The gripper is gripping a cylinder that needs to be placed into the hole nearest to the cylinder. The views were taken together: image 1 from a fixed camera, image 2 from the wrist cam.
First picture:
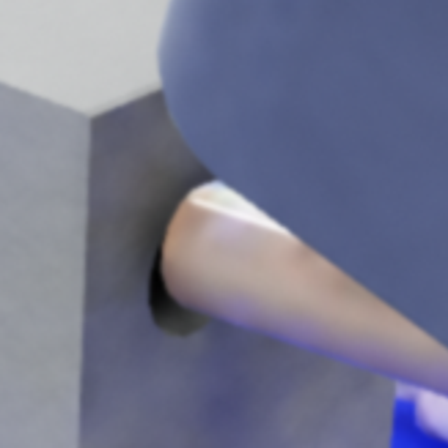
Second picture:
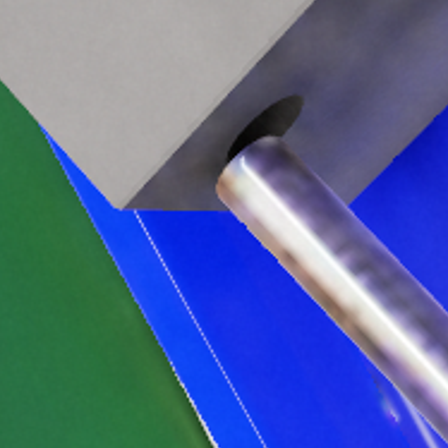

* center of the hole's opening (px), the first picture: [197, 265]
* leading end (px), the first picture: [198, 242]
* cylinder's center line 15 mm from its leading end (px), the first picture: [349, 292]
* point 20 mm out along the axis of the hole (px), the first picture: [391, 342]
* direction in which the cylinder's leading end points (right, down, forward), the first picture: [-0.79, -0.29, 0.54]
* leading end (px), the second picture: [247, 164]
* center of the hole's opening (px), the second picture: [265, 131]
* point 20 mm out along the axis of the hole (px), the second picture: [370, 246]
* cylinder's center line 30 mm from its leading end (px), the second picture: [412, 339]
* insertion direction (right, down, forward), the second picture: [-0.67, -0.74, 0.07]
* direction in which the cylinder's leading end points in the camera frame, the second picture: [-0.68, -0.72, 0.11]
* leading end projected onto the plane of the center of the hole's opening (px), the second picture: [233, 148]
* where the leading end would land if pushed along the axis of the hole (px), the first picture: [173, 232]

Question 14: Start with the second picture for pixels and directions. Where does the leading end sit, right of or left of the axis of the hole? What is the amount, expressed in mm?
left, 5 mm

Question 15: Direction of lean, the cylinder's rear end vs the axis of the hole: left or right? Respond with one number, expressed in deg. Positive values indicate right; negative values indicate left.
1

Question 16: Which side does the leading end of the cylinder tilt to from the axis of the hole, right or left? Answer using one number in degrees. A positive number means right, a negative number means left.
-1

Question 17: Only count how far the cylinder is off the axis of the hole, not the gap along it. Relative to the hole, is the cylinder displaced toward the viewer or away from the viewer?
Toward the viewer

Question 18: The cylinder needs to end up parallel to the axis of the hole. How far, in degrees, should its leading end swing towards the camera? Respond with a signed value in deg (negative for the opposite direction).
2

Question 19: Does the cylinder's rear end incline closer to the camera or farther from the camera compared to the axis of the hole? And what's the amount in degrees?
closer, 2 degrees
